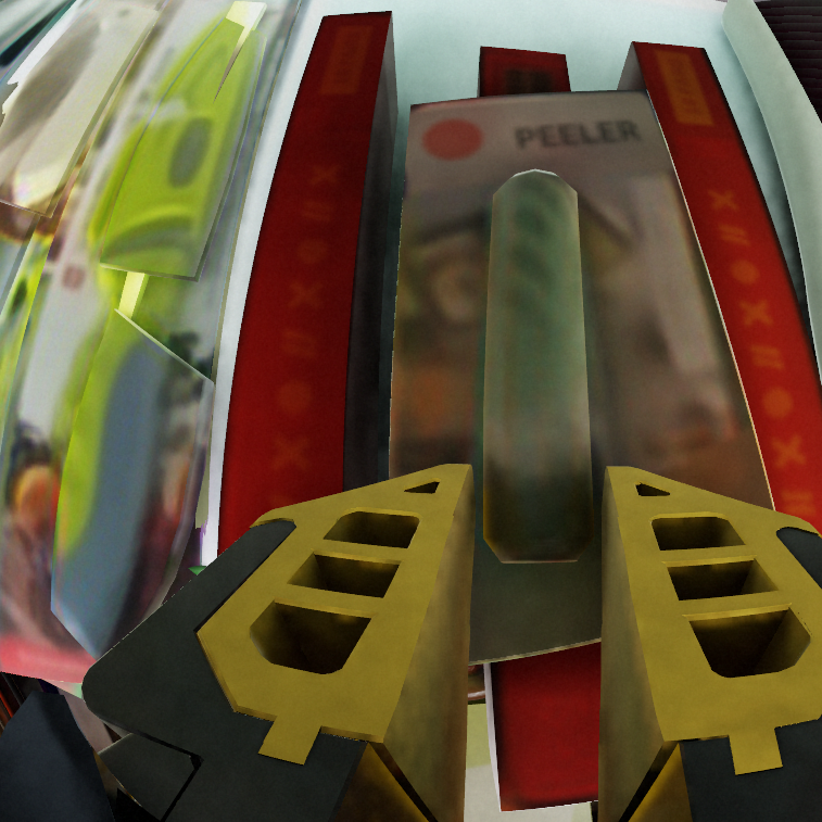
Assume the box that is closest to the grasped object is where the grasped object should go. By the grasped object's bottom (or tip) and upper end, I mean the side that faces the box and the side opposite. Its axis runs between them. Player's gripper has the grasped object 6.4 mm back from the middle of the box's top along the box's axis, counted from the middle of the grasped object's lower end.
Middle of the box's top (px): (542, 333)
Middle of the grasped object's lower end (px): (545, 321)
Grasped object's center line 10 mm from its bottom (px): (546, 299)
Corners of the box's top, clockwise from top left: (477, 45), (566, 50), (652, 794), (498, 813)
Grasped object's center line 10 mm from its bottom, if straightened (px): (552, 299)
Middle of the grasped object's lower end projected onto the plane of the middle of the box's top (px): (541, 333)

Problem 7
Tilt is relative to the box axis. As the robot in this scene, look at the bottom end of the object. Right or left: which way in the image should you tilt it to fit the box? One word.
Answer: left

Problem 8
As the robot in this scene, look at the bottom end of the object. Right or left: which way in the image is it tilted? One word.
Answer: right
